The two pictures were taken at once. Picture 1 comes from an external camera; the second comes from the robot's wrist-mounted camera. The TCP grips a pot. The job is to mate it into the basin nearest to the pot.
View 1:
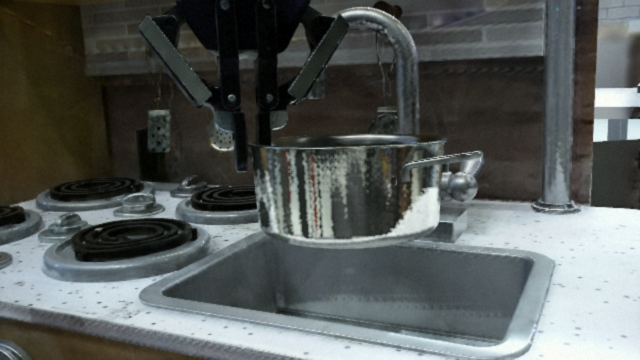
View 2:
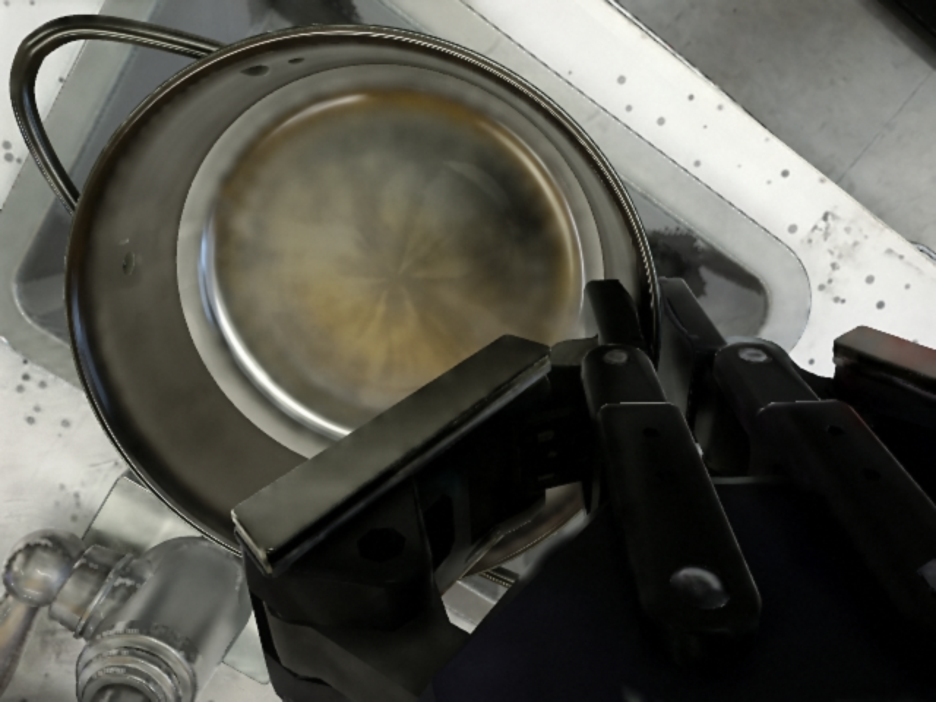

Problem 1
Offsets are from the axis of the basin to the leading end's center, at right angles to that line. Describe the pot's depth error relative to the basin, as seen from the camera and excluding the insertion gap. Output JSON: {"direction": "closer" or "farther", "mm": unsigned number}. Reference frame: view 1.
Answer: {"direction": "closer", "mm": 16.1}
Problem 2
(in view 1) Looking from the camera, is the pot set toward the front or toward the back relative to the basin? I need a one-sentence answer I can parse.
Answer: It is set toward the front.
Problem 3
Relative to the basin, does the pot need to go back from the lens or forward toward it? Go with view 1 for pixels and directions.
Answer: Back from the lens, 16.1 mm.
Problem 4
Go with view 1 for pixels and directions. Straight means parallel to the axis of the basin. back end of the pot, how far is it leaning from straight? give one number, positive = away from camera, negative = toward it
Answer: +4°
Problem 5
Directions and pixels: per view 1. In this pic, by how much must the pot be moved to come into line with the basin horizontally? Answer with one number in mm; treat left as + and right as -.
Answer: -2.6 mm
